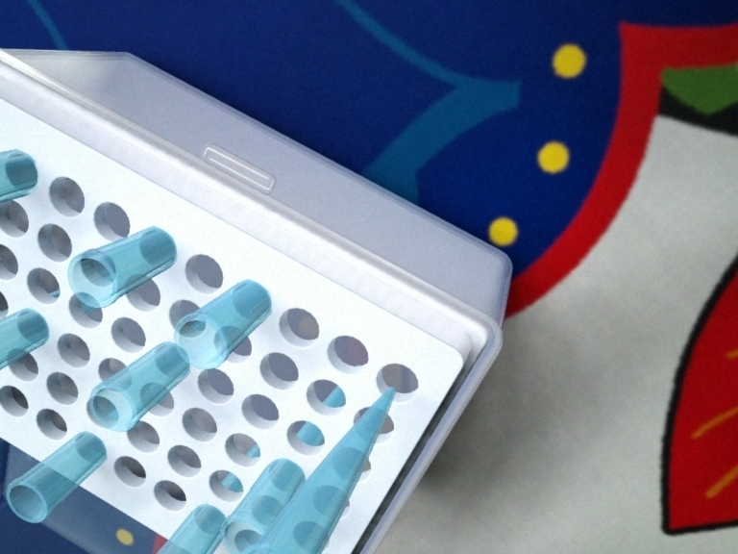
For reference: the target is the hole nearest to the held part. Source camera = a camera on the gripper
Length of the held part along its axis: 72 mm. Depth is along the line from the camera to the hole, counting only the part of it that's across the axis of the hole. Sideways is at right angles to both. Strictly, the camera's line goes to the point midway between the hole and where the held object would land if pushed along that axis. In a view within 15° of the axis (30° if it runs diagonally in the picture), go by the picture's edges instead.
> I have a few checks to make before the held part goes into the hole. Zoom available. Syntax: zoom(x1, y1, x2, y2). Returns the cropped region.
zoom(290, 330, 450, 490)
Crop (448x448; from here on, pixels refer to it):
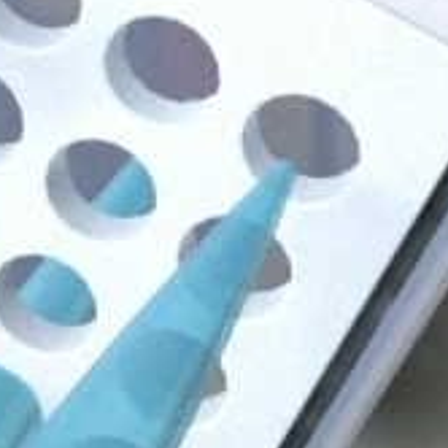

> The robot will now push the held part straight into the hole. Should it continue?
No. Tilt the held part's back end 3° right and 3° away from the camera, pivoting on its leading end. Then push it straight in.

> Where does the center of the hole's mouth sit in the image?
[300, 150]

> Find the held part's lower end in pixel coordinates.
[286, 170]

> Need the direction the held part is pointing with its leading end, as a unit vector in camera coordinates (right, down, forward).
[0.29, -0.24, 0.93]

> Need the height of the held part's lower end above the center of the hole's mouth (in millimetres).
2.4 mm

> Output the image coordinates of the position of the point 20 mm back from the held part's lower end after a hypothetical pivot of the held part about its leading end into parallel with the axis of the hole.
[199, 339]

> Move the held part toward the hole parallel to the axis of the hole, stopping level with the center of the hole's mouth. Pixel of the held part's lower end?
[295, 153]
